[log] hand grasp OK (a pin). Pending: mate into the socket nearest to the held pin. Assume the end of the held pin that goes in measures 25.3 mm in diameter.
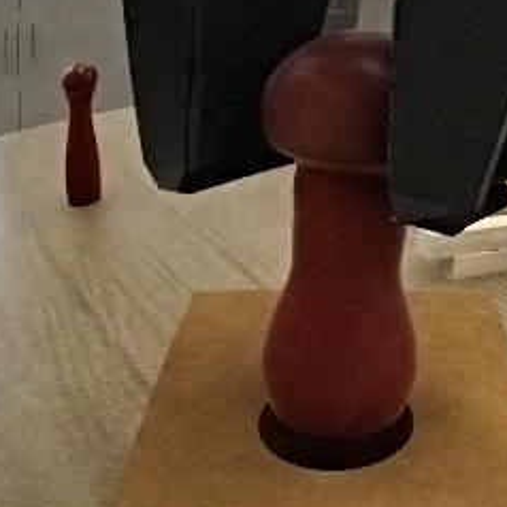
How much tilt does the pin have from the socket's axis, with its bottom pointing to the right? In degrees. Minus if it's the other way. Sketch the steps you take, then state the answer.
Bottom at [338, 397]
50 mm back along its center line: [368, 87]
If it were straight, that would be at [359, 86]
The difference has a component of 8.3 px to the right
At about 7.53 px/mm, that's 8.3 / 7.53 = 1.1 mm
Its back end leans asin(1.1 / 50) = 1° that way, so its bottom points to the left
Answer: -1
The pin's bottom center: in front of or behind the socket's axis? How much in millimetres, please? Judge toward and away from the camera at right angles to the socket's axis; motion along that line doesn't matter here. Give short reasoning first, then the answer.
Bottom at [338, 397], socket at [335, 419]
Gap along the axis ≈ 3.1 mm
Pushed straight in, it lands at [337, 413]
Its miss has a component of 6.5 px away from the viewer
Scale that way ≈ 3.5 px/mm
Offset = 6.5 / 3.5 = 1.9 mm
Answer: behind, 1.9 mm
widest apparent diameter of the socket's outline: 156 px
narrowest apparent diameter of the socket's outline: 93 px
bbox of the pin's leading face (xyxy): [268, 361, 407, 441]
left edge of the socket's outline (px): [258, 421]
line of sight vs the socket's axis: 54 deg
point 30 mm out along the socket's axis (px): [341, 248]
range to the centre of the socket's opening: 11.6 cm
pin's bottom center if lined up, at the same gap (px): [335, 404]
